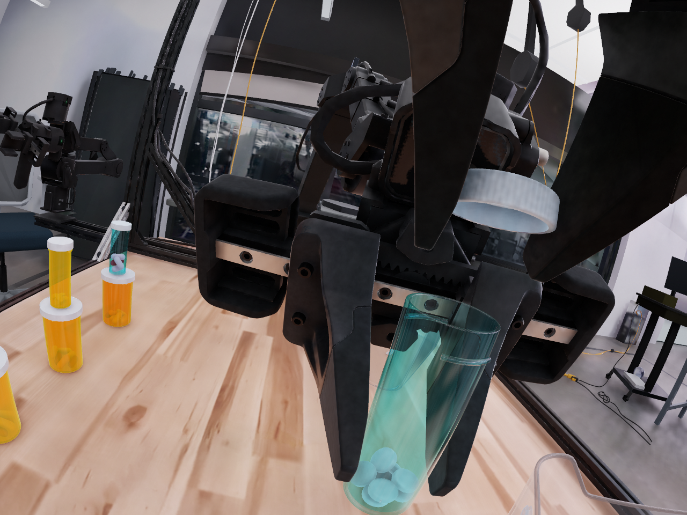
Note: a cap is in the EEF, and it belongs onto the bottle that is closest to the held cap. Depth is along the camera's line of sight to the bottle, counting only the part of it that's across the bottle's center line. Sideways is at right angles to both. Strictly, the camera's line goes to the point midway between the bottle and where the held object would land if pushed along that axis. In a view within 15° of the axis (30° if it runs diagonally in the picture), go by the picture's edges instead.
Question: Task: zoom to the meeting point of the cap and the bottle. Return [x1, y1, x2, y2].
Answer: [400, 170, 610, 380]
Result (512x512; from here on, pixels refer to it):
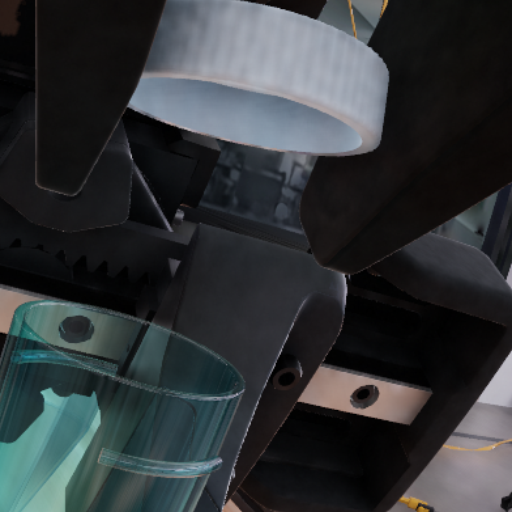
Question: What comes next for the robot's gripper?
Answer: Tilt the cap's top 4° to the right and 9° toward the viewer, pivoting on its lower end. Shift the cap 3.3 mm to the left and 1.8 mm toward the viewer. Then push it straight on.
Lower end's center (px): [239, 118]
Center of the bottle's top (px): [132, 343]
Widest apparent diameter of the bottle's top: 245 px
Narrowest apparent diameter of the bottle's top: 62 px
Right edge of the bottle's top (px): [247, 383]
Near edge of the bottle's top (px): [117, 376]
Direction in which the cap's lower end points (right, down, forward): [-0.24, 0.97, 0.01]
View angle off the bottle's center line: 76°
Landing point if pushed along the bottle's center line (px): [166, 350]
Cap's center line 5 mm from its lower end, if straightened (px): [253, 65]
